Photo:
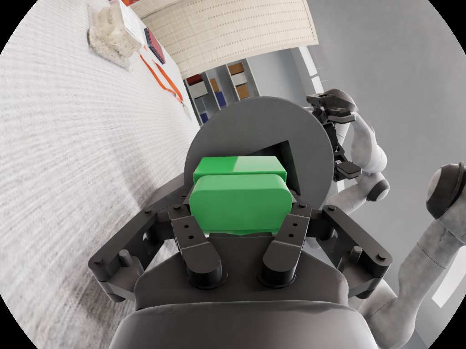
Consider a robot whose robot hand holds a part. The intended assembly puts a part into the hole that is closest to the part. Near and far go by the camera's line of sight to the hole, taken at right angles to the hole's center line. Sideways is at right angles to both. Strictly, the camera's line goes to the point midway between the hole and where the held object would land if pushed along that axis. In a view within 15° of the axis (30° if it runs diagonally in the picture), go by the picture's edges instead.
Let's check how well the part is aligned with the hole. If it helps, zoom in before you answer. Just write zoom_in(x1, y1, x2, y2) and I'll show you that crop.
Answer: zoom_in(130, 50, 390, 310)
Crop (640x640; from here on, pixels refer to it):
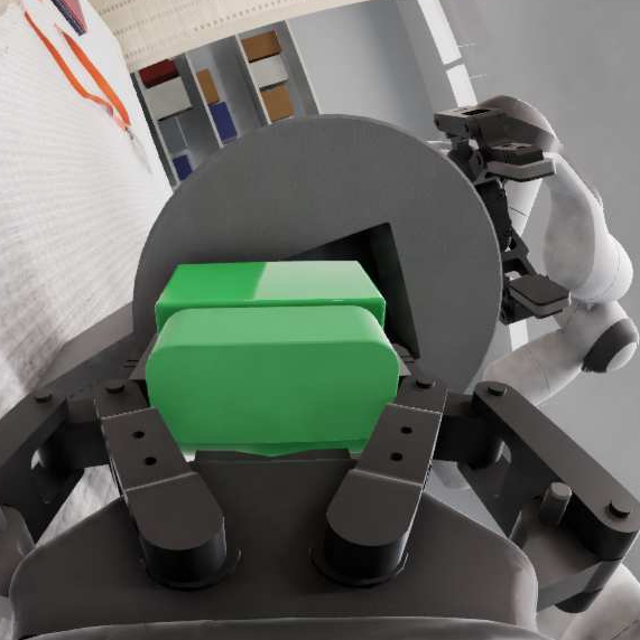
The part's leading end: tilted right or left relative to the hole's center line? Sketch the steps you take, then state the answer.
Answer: Leading end at [269, 345]
50 mm back along its center line: [273, 428]
If it were straight, that would be at [293, 421]
The difference has a component of 20.9 px left
At about 3.71 px/mm, that's 20.9 / 3.71 = 5.6 mm
Its rear end leans asin(5.6 / 50) = 6° that way, so its leading end points right
Answer: right
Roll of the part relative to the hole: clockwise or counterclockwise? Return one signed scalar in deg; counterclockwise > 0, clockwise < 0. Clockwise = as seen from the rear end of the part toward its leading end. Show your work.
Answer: Across its leading end, its midline runs from [184, 346] to [354, 342]
Matched to the hole, that would run from [190, 369] to [352, 318]
So it's rolled about 18° clockwise
Answer: -18
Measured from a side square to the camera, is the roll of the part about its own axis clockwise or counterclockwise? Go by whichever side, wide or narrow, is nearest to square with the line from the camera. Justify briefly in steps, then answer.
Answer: Across its leading end, its midline runs from [184, 346] to [354, 342]
Square to the camera, that would run from [184, 348] to [355, 340]
So it's rolled about 2° clockwise
Answer: clockwise
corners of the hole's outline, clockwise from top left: [233, 277], [389, 220], [421, 357], [286, 410]
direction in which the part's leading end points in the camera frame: [0.01, -0.37, 0.93]
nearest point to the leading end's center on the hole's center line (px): [347, 335]
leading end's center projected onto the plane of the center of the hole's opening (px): [264, 329]
